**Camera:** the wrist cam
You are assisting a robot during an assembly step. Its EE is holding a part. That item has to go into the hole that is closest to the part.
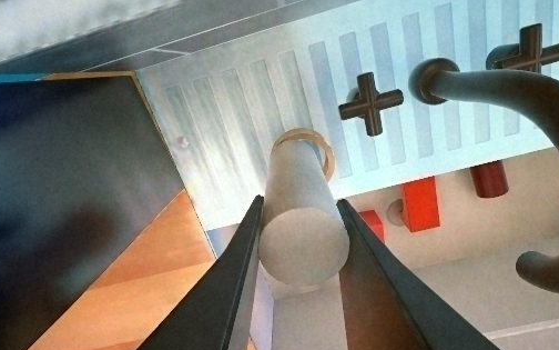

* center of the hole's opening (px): (302, 165)
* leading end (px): (293, 163)
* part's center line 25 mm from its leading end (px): (295, 177)
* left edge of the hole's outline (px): (275, 168)
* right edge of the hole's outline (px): (328, 162)
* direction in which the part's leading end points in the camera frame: [-0.01, -0.32, 0.95]
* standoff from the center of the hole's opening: 0.3 mm
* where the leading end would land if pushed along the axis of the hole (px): (293, 162)
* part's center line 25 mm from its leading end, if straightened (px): (294, 178)
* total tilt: 1°
